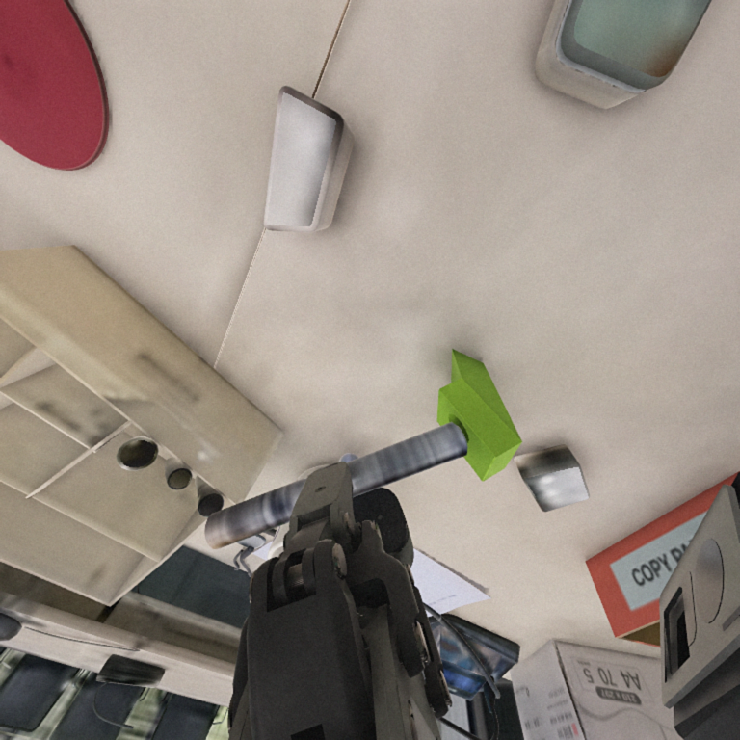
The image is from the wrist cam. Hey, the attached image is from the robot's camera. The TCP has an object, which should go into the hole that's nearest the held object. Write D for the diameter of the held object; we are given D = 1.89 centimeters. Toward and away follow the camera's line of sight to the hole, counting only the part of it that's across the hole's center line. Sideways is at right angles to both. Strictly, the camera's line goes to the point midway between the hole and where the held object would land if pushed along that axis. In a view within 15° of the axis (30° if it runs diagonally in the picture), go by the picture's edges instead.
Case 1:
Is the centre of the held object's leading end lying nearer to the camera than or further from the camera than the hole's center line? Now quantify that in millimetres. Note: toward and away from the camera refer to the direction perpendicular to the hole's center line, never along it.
12.6 mm nearer
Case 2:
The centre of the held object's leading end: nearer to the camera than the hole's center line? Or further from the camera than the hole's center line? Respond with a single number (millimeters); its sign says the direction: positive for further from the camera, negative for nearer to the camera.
-12.6
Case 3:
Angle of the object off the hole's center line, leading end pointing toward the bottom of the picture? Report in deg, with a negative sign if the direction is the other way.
+8
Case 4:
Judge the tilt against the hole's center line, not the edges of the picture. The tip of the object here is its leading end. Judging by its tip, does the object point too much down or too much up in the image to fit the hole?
down
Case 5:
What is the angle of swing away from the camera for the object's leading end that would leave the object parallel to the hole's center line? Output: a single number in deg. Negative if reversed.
+4
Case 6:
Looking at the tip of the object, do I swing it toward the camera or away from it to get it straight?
Away
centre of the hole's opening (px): [458, 428]
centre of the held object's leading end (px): [461, 437]
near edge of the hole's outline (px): [463, 425]
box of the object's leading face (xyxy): [453, 421, 469, 452]
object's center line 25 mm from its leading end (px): [419, 453]
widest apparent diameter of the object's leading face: 34 px
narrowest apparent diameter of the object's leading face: 8 px
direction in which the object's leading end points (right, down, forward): [0.94, -0.34, 0.04]
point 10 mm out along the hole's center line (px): [444, 435]
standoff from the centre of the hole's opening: 5.6 mm
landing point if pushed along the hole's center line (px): [469, 432]
